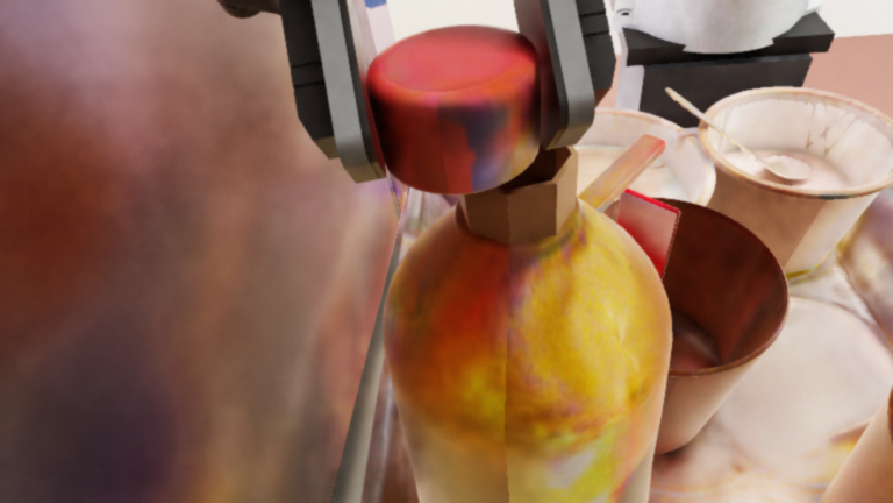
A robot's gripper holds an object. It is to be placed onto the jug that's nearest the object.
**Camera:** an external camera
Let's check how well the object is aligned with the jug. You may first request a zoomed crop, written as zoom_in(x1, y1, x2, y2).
zoom_in(270, 0, 660, 390)
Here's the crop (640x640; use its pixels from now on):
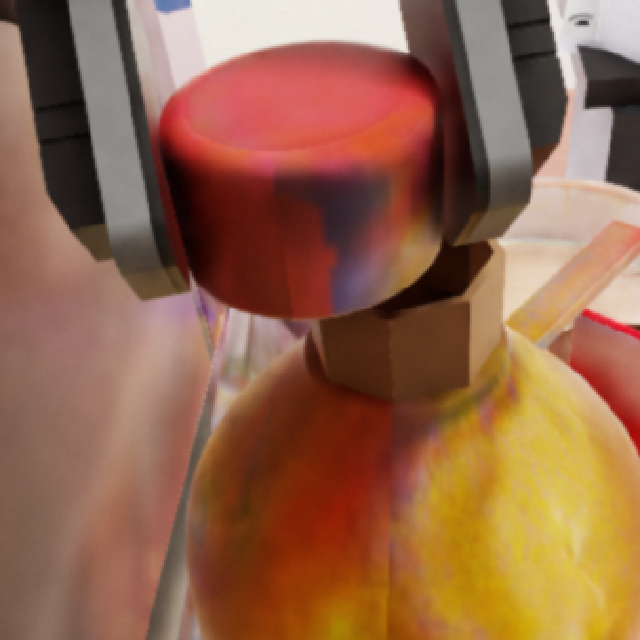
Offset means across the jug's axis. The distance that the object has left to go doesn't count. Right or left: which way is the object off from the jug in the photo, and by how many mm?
Left, 12.0 mm
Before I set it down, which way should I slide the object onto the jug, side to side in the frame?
Right
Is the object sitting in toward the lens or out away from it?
in
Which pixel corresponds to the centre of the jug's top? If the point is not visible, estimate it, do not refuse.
(398, 252)
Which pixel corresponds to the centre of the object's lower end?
(314, 243)
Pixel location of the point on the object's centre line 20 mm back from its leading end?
(296, 108)
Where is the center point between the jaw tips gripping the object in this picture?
(314, 205)
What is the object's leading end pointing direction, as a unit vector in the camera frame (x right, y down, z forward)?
[0.13, 0.69, 0.71]
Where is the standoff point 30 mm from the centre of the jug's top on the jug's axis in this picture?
(387, 51)
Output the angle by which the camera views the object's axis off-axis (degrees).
56°
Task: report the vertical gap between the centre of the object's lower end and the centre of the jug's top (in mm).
6.2 mm
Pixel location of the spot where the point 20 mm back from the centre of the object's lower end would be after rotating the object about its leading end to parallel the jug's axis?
(295, 109)
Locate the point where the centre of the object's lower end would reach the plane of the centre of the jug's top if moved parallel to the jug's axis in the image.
(319, 278)
